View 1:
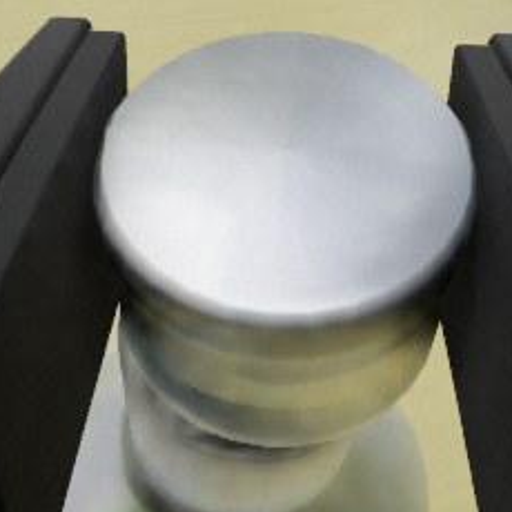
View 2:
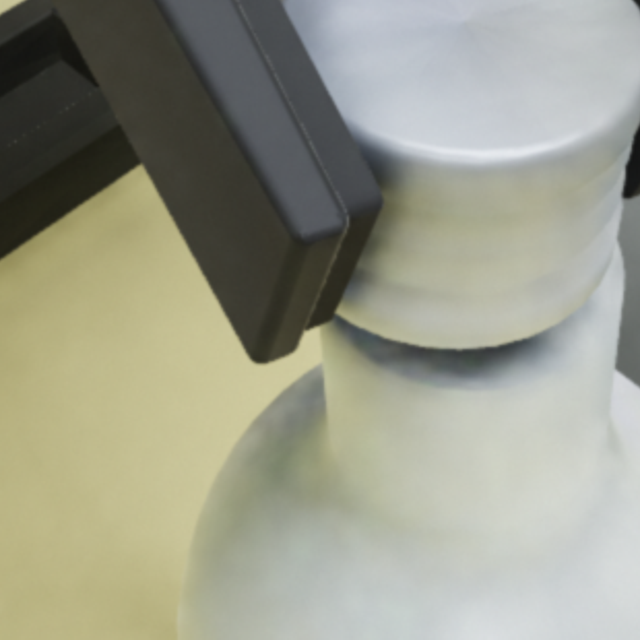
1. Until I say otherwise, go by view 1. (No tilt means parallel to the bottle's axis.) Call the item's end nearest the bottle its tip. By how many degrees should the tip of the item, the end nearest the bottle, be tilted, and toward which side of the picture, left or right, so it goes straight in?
4° to the left
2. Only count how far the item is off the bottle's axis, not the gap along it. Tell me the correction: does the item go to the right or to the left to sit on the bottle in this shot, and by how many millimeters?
To the left, 2.1 millimeters
